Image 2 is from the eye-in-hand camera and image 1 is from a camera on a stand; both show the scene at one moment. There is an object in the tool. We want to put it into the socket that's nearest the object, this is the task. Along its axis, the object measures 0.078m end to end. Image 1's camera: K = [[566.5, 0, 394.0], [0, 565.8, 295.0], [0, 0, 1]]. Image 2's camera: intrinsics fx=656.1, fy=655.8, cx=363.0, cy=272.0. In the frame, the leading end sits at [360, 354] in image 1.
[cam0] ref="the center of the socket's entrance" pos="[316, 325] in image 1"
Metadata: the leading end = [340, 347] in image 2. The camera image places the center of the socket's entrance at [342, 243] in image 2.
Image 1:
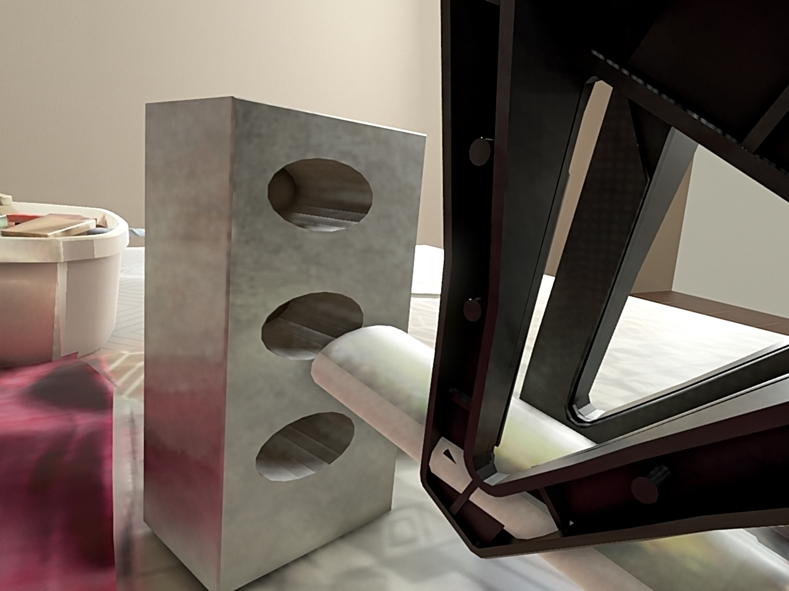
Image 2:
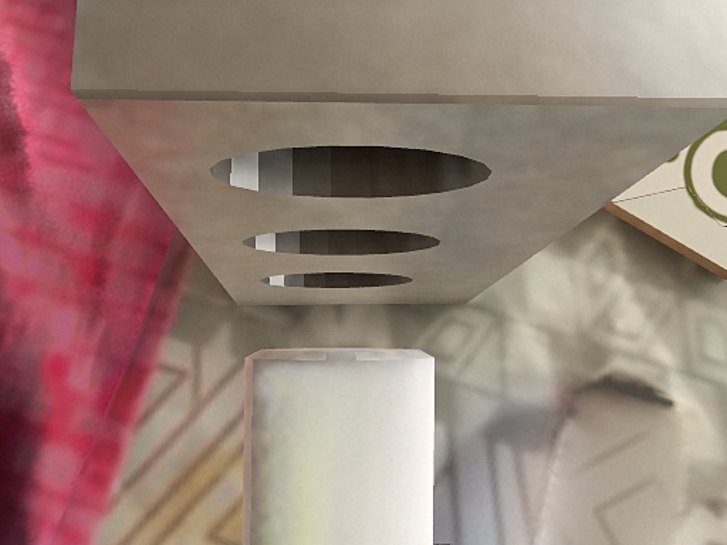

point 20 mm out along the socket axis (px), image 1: [386, 350]
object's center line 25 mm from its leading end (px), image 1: [460, 421]
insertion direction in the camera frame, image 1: [-0.72, -0.19, 0.66]
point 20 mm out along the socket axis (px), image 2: [344, 394]
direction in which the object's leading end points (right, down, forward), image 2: [0.01, -1.00, 0.02]
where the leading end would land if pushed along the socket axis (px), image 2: [339, 247]
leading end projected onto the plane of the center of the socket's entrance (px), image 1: [314, 337]

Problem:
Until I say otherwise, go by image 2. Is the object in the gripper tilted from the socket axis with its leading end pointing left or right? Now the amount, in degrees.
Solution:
1.3° right

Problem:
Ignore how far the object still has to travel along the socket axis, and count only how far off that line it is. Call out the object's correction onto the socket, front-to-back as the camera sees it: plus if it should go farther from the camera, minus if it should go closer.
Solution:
-2.4 mm

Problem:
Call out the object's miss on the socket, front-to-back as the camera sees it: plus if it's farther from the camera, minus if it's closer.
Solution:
+2.4 mm

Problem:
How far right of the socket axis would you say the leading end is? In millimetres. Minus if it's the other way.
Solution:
-0.4

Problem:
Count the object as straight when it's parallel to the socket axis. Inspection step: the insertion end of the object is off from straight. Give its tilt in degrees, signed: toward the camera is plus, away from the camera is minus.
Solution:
10.3°

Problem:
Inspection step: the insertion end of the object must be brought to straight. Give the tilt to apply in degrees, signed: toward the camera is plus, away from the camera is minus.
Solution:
-10.3°
